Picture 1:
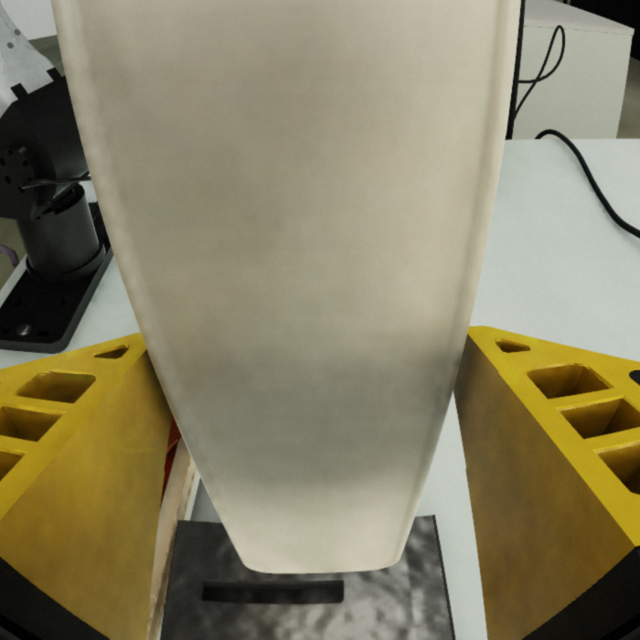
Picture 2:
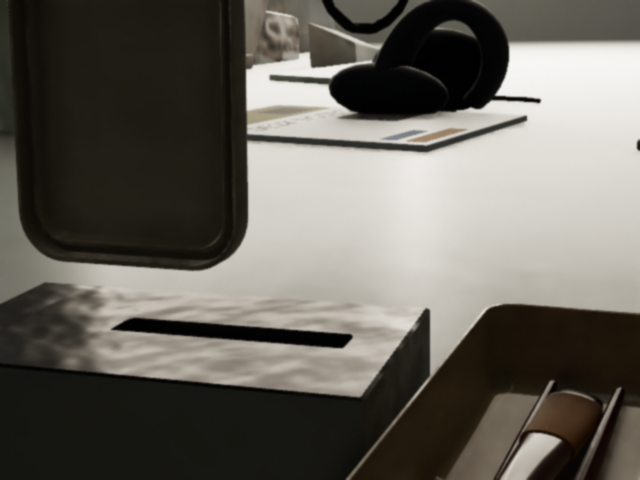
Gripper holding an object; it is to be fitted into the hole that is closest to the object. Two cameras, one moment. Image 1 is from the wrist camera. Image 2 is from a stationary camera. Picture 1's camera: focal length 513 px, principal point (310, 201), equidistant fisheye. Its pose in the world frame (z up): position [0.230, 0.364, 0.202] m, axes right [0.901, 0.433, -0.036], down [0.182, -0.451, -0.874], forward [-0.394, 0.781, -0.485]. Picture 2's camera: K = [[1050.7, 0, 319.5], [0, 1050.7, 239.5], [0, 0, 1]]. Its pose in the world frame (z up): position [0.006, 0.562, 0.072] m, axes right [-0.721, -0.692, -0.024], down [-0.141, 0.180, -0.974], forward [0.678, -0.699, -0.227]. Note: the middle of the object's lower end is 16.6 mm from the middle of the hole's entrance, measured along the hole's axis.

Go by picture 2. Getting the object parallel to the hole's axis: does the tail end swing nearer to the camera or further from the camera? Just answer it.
nearer

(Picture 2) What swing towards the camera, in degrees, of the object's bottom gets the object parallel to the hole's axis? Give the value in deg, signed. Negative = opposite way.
-3

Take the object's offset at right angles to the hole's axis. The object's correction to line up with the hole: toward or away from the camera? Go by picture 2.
Toward

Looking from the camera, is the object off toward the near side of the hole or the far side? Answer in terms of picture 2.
Far side
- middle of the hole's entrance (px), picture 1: (269, 592)
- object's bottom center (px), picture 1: (321, 564)
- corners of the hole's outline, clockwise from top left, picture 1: (197, 577), (343, 579), (344, 602), (195, 600)
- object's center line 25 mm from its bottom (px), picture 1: (319, 543)
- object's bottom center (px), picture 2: (134, 263)
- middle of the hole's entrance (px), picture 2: (230, 332)
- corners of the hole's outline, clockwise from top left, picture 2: (109, 329), (129, 317), (355, 334), (343, 348)
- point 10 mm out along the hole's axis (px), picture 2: (228, 290)
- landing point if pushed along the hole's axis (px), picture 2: (139, 333)
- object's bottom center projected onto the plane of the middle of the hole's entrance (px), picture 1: (322, 578)
